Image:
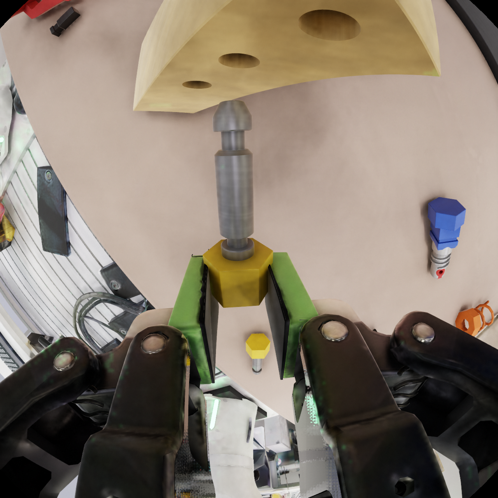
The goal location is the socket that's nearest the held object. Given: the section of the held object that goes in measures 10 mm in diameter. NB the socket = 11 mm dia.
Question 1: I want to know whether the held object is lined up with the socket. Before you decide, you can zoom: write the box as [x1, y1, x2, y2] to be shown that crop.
[120, 0, 370, 250]
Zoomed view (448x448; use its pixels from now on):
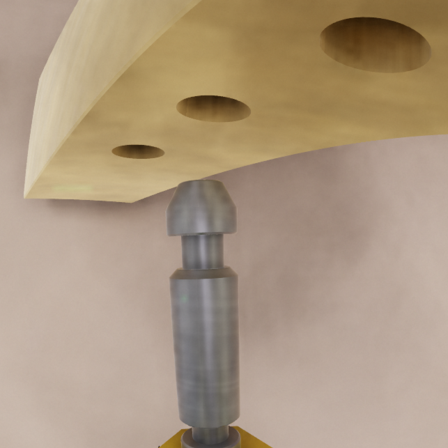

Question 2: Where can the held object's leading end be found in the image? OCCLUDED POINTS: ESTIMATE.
(200, 182)

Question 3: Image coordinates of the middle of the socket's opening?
(213, 109)

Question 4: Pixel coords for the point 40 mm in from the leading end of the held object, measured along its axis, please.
(210, 436)

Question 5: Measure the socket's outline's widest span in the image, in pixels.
75 px

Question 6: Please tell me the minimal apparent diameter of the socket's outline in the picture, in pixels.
26 px

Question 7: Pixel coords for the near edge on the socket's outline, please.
(215, 95)

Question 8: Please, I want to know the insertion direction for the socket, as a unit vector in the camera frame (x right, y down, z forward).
[0.08, -0.91, -0.40]

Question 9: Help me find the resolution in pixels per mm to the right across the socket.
6.8

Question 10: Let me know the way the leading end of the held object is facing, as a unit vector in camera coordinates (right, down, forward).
[-0.02, -0.87, -0.49]

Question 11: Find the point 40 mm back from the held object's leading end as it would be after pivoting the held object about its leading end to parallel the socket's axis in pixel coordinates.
(183, 446)

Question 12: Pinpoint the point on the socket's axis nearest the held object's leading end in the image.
(205, 186)

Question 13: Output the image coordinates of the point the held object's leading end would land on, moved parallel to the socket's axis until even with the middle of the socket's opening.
(208, 102)

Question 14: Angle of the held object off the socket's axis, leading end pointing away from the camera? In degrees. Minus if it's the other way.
-5

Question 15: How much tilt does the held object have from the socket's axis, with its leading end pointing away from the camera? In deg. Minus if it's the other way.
-5

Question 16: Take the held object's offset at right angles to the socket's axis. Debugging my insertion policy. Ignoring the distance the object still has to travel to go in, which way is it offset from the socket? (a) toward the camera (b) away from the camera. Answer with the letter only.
a

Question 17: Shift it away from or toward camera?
Away

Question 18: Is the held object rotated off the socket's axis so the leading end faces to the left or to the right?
Left

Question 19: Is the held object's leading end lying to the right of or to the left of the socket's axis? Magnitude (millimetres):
Left, 0.8 mm

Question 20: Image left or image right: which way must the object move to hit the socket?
Image right

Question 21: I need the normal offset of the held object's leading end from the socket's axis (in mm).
2.9 mm
